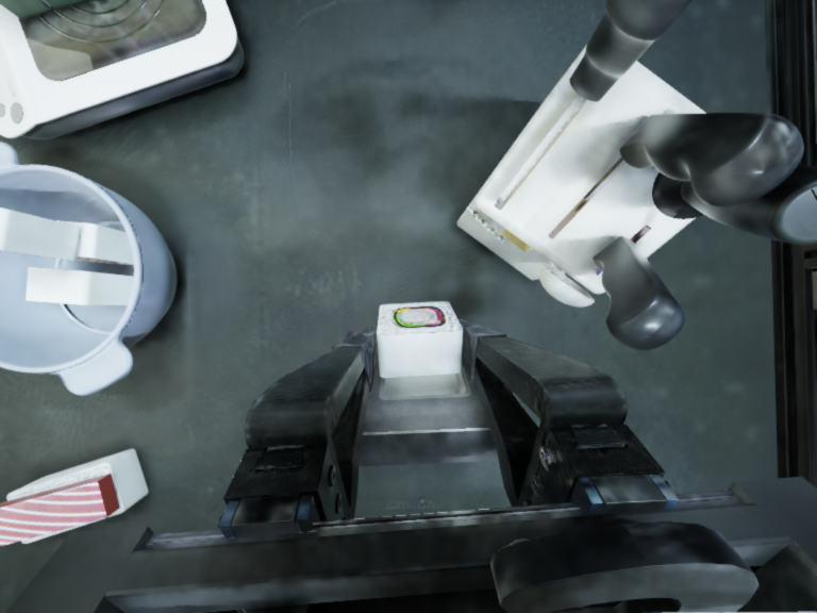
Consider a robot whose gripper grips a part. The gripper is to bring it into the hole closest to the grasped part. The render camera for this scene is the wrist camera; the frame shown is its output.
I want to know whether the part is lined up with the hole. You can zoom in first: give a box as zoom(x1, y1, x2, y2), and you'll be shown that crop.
zoom(350, 270, 500, 420)
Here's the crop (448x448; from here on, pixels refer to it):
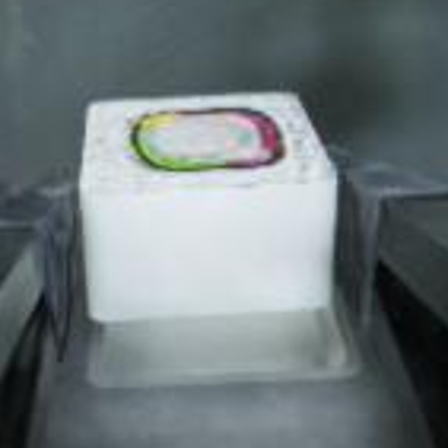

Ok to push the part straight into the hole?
Not yet. Twist the part 2° clockwise, as seen from its back end. Shift the part 2.6 mm right and 1.7 mm to the far side. Then slide it straight in.

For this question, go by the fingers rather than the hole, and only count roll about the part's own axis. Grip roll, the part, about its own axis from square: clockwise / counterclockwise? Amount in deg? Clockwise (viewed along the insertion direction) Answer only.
Counterclockwise, 1°

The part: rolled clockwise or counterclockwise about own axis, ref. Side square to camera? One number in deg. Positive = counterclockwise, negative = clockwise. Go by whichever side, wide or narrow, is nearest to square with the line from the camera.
5

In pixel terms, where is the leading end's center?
(202, 252)

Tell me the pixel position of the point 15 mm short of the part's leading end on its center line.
(201, 174)

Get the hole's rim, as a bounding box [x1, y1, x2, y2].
[100, 233, 352, 378]

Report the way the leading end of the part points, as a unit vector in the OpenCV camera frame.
[0.02, 0.92, 0.39]

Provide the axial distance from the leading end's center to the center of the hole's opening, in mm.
10.7 mm

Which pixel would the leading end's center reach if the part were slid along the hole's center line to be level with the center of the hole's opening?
(203, 303)

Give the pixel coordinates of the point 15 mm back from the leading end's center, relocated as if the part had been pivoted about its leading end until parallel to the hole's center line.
(200, 175)
